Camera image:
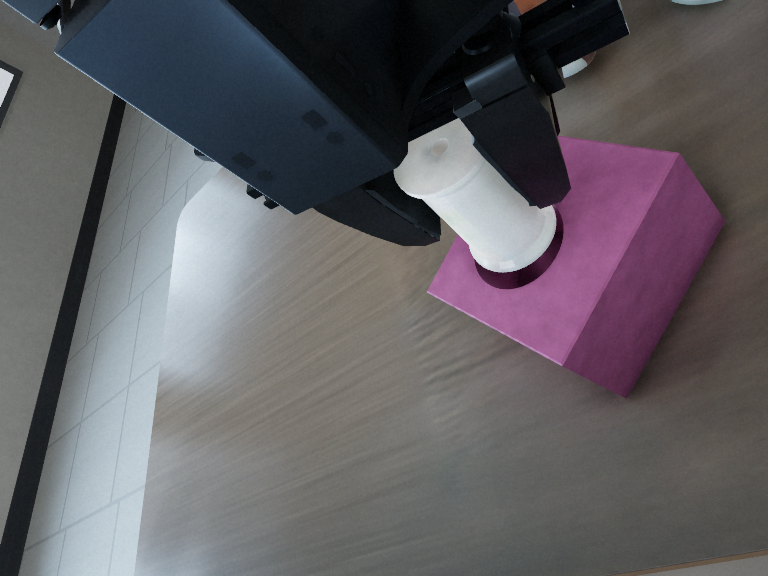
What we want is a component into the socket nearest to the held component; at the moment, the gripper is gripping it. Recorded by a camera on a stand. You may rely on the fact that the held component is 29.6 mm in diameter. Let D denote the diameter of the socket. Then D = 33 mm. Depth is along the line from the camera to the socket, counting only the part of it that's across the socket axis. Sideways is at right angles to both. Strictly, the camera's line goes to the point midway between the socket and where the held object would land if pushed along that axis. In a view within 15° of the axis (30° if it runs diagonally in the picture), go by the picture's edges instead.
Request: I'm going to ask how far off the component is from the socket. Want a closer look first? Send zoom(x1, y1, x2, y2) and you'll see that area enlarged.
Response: zoom(360, 50, 640, 330)
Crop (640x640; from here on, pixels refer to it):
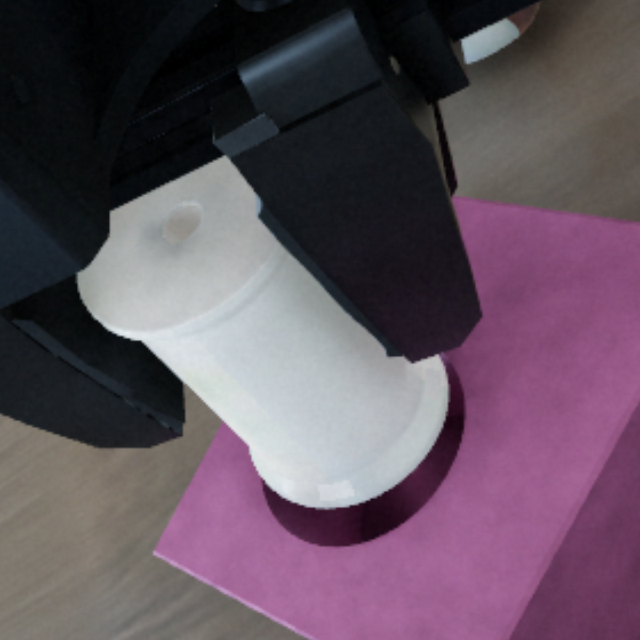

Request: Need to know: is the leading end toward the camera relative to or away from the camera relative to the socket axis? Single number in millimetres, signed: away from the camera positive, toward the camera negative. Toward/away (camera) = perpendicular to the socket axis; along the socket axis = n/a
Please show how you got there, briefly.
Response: Leading end at (346, 414), socket at (356, 438)
Gap along the axis ≈ 2.5 mm
Pushed straight in, it lands at (356, 421)
Its miss has a component of 10.9 px away from the camera
Scale that way ≈ 5.32 px/mm
Offset = 10.9 / 5.32 = 2.0 mm
So: +2.0

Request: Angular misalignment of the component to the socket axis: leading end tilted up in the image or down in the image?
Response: Down

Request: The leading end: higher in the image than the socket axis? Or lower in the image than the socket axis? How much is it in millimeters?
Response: Higher, 1.8 mm

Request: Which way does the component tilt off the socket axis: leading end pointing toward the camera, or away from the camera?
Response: Away

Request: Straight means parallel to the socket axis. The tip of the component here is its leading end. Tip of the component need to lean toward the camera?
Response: Yes
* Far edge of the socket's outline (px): (290, 388)
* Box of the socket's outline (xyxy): [261, 333, 465, 547]
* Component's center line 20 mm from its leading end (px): (286, 344)
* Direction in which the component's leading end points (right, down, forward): [0.57, 0.39, 0.72]
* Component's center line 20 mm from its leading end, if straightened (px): (266, 354)
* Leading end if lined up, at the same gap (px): (347, 431)
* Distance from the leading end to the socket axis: 2.7 mm
